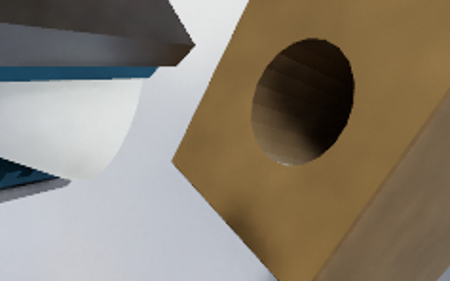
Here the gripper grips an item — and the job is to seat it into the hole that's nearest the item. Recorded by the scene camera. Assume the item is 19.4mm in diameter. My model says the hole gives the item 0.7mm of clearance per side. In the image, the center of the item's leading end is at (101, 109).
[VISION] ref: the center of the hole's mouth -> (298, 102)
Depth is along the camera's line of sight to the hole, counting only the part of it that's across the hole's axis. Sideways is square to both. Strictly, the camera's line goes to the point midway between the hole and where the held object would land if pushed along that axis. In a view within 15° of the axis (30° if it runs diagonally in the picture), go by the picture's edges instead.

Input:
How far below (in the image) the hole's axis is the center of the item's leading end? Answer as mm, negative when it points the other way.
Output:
+9
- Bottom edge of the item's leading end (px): (75, 180)
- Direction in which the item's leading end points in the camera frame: [0.74, 0.22, 0.63]
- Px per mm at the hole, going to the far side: 4.7
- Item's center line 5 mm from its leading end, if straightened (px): (64, 100)

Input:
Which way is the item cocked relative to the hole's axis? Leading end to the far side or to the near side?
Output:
Near side

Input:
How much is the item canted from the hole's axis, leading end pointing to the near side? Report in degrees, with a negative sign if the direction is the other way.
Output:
+8
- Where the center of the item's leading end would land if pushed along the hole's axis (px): (268, 148)

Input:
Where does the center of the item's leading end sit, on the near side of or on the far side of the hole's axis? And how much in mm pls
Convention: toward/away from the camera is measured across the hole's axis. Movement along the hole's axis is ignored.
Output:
3 mm to the far side

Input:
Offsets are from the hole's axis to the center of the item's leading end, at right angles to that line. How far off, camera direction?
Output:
3 mm too far from the camera.
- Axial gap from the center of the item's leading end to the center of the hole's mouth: 33 mm
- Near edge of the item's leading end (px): (133, 121)
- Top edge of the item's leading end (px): (129, 35)
